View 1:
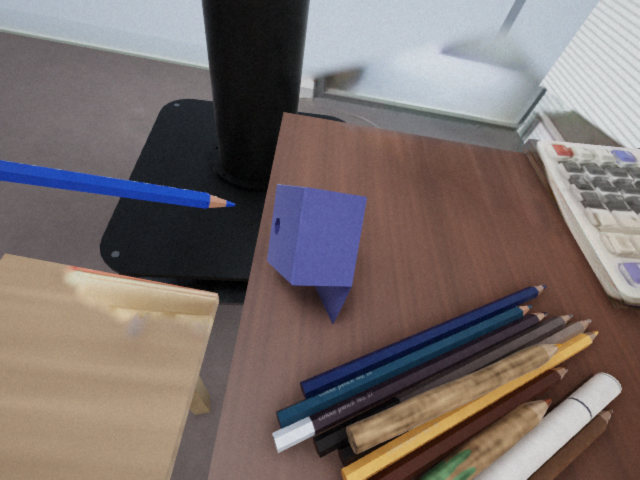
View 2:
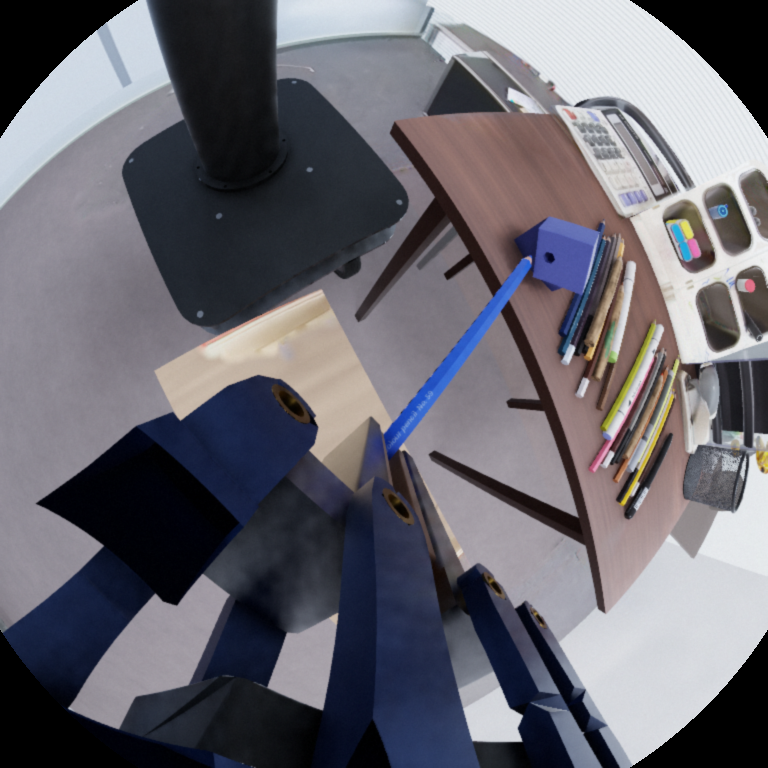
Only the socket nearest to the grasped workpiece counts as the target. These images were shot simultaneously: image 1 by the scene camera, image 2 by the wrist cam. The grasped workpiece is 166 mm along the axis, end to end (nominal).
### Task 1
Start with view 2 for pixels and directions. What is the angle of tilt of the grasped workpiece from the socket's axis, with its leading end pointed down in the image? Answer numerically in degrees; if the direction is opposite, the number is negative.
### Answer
2
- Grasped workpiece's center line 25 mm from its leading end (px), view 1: (173, 195)

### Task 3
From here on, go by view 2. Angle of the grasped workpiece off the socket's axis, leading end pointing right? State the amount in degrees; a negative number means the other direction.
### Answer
-2

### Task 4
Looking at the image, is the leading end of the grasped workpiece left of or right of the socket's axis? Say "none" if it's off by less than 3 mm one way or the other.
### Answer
Left

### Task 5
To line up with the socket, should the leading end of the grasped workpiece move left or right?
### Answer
Right
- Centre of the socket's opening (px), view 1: (277, 226)

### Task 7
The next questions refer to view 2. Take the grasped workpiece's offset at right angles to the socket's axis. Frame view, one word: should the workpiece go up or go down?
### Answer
down

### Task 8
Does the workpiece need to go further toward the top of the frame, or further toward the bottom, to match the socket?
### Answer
Further toward the bottom
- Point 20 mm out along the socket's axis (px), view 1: (231, 221)
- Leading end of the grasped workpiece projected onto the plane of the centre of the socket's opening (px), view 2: (539, 245)
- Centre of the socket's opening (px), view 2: (549, 257)
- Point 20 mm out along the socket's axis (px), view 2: (540, 270)
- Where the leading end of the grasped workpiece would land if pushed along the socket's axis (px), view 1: (274, 209)
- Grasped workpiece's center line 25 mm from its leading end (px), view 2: (518, 273)
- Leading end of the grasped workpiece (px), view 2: (531, 256)
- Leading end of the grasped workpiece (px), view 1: (234, 204)
